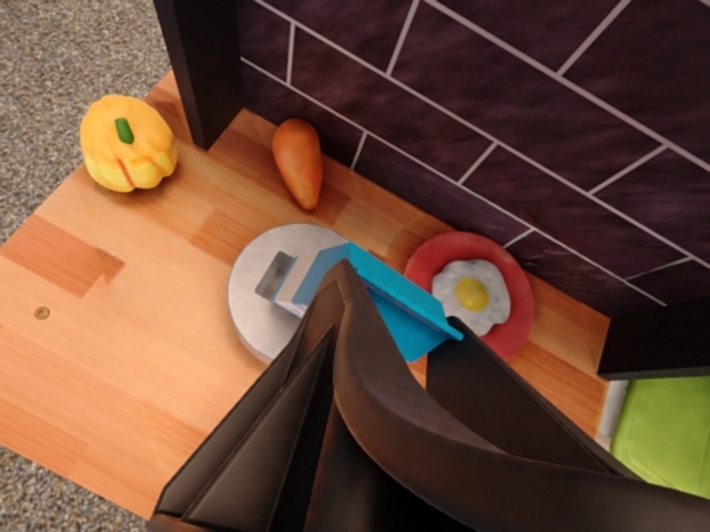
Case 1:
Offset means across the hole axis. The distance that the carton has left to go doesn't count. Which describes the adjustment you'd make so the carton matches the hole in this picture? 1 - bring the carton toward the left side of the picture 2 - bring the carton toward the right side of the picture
1
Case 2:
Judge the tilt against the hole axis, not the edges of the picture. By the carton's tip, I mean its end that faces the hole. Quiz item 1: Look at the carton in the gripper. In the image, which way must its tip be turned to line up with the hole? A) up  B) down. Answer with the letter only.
B
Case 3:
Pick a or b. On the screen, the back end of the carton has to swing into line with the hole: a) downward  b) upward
b
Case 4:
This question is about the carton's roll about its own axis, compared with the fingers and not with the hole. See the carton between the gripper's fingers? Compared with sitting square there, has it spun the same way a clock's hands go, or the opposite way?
It has spun the same way as a clock's hands, by 5.4°.
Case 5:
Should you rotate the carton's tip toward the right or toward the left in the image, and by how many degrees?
Toward the right, 11.4°
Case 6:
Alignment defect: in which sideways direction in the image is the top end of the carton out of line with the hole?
Right
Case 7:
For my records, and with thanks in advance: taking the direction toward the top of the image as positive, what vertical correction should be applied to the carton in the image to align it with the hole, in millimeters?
+6.3 mm
